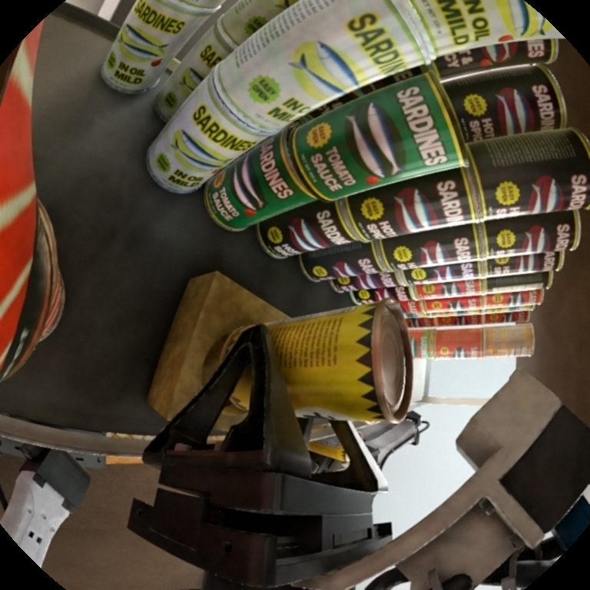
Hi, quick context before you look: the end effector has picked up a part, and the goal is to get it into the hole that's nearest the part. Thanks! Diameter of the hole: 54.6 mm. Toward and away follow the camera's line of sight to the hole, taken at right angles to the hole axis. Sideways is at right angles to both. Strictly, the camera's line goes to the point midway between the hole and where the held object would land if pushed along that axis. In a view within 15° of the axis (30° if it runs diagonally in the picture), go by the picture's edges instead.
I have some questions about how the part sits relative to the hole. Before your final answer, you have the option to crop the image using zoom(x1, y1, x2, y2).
zoom(170, 140, 530, 500)
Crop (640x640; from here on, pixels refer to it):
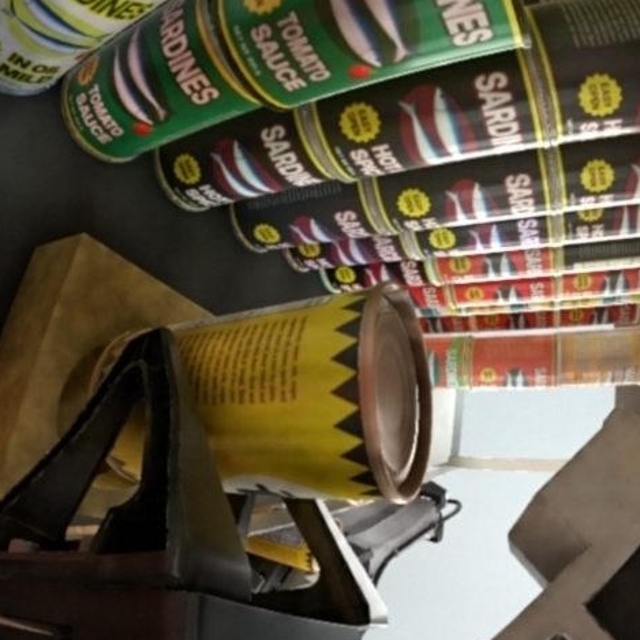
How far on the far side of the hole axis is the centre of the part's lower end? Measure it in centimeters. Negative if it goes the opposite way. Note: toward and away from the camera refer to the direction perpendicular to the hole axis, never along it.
0.33
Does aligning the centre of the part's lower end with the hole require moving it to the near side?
Yes
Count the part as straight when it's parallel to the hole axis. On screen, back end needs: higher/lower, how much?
Lower, 7.8°
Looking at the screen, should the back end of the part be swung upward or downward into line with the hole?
downward
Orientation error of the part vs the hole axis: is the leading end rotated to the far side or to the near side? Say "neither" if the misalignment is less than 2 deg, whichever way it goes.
neither
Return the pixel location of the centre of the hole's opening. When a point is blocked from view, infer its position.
(124, 416)
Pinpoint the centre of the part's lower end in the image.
(151, 405)
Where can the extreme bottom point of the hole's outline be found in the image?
(109, 490)
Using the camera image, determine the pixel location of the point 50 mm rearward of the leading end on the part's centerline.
(276, 401)
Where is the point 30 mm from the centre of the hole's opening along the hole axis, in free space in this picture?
(183, 429)
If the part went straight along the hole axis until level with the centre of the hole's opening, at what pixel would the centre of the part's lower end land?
(134, 402)
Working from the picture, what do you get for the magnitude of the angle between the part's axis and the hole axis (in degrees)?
7.9 deg
